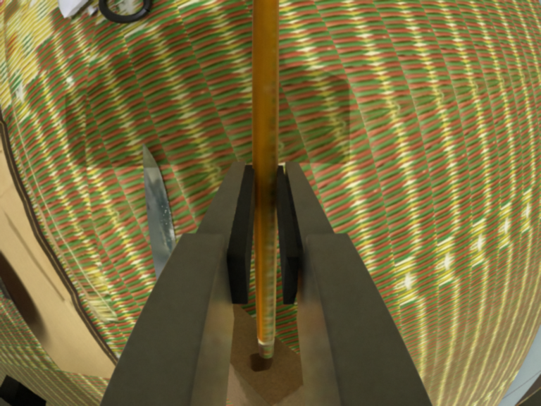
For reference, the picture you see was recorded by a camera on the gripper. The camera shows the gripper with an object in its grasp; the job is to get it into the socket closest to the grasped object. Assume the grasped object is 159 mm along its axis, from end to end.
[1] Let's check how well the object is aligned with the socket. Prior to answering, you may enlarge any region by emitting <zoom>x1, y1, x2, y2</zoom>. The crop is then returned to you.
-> <zoom>210, 300, 310, 400</zoom>
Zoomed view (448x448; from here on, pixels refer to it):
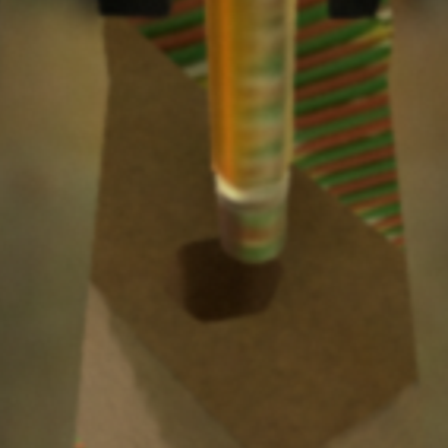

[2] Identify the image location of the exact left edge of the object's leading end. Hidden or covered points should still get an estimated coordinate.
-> (220, 244)

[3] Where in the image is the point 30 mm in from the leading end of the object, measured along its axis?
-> (251, 47)

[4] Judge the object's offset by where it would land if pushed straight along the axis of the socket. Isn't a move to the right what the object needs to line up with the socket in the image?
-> No

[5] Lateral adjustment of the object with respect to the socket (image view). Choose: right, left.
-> Left

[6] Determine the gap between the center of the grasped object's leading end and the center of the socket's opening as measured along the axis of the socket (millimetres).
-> 6.2 mm

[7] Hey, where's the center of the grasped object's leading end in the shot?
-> (253, 243)

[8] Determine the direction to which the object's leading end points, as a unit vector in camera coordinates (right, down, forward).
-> [0.00, 0.94, 0.34]

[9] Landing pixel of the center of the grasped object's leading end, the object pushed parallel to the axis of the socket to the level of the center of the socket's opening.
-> (253, 278)

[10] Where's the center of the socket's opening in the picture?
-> (222, 277)

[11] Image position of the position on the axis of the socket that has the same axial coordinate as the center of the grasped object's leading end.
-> (220, 242)

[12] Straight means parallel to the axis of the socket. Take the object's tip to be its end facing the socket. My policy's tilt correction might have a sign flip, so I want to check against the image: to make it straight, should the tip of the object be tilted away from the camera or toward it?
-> The tip should be tilted toward the camera.

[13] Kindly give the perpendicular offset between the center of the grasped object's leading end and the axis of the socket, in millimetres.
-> 3.4 mm
